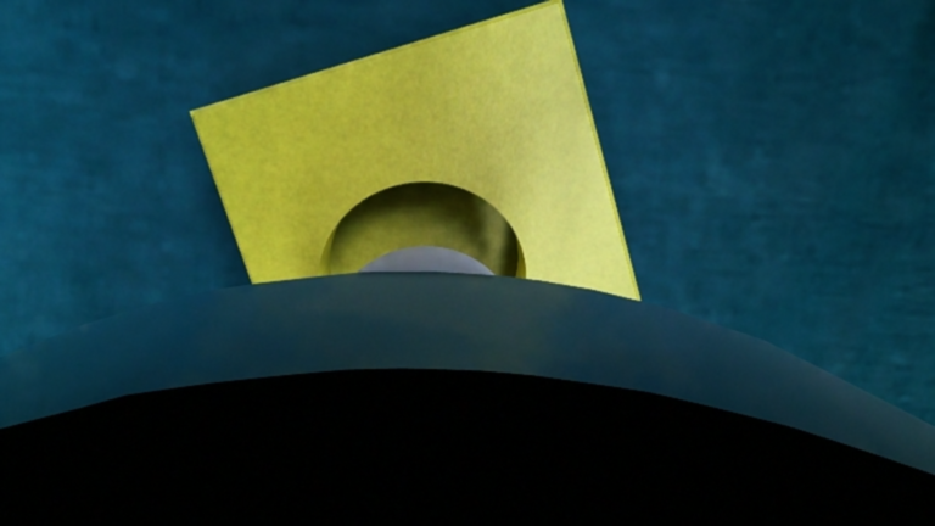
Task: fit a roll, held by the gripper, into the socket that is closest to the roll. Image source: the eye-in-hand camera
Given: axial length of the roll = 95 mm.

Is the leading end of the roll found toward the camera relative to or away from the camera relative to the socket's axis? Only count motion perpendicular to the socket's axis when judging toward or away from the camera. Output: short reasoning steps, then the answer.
Leading end at (422, 337), socket at (422, 280)
Gap along the axis ≈ 6.4 mm
Pushed straight in, it lands at (423, 329)
Its miss has a component of 48.8 px away from the camera
Scale that way ≈ 3.83 px/mm
Offset = 48.8 / 3.83 = 12.7 mm
So: Away
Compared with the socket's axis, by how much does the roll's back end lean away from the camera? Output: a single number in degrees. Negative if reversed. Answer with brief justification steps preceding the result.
If it were straight, the roll would be seen about 17° from end-on
It's seen about 11° from end-on
Its back end leans 17 - 11 = 6° toward the camera, so its leading end points away from the camera
So: -6
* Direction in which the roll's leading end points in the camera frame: [-0.05, -0.10, 0.99]
